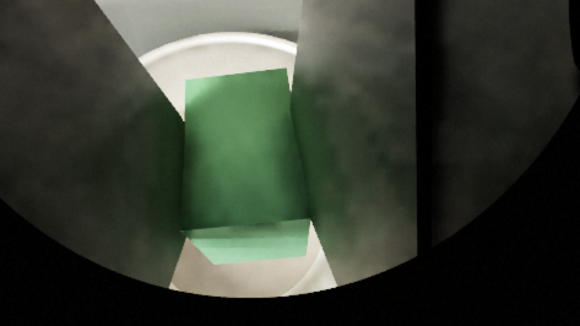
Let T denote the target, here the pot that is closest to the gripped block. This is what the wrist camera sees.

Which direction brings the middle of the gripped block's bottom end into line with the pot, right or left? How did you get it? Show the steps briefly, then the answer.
Bottom at x=254, y=195, pot at x=219, y=176
Gap along the axis ≈ 6.8 mm
Pushed straight in, it lands at x=255, y=199
Its miss has a component of 35.7 px right
Scale that way ≈ 2.99 px/mm
Offset = 35.7 / 2.99 = 11.9 mm
Answer: Left
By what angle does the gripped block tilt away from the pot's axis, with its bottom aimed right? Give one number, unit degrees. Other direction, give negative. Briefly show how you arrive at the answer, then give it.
Bottom at x=254, y=195
30 mm back along its center line: x=243, y=153
If it were straight, that would be at x=247, y=166
The difference has a component of 3.9 px left
At about 4.15 px/mm, that's 3.9 / 4.15 = 0.9 mm
Its rear end leans asin(0.9 / 30) = 2° that way, so its bottom points right
Answer: 2
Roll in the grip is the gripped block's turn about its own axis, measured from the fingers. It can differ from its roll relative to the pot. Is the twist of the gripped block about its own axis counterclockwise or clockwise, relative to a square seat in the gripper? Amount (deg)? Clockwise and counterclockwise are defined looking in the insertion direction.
Clockwise, 1°
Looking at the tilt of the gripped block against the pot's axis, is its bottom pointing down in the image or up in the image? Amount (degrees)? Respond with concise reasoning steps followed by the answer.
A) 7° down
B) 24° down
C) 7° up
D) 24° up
Bottom at x=254, y=195
30 mm back along its center line: x=243, y=153
If it were straight, that would be at x=247, y=166
The difference has a component of 14.3 px up in the image
At about 4.0 px/mm, that's 14.3 / 4.0 = 3.6 mm
Its rear end leans asin(3.6 / 30) = 7° that way, so its bottom points down in the image
Answer: A
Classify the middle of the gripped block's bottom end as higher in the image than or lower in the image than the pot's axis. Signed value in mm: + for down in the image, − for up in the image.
7.9
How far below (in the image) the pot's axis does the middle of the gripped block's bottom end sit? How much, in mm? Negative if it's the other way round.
7.9
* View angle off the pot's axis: 17°
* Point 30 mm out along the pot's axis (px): x=204, y=146
